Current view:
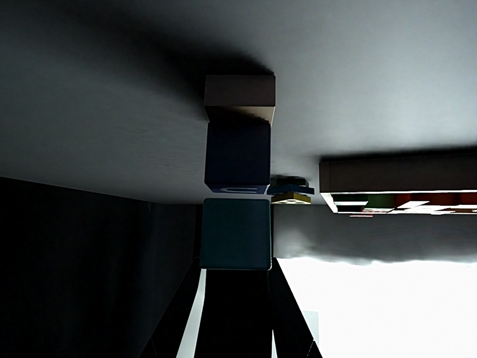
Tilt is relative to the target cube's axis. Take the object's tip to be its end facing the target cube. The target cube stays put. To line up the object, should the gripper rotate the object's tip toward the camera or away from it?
Rotate the tip 8° toward the camera.
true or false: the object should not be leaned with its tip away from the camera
true
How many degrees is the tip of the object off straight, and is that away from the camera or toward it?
8°, away from the camera
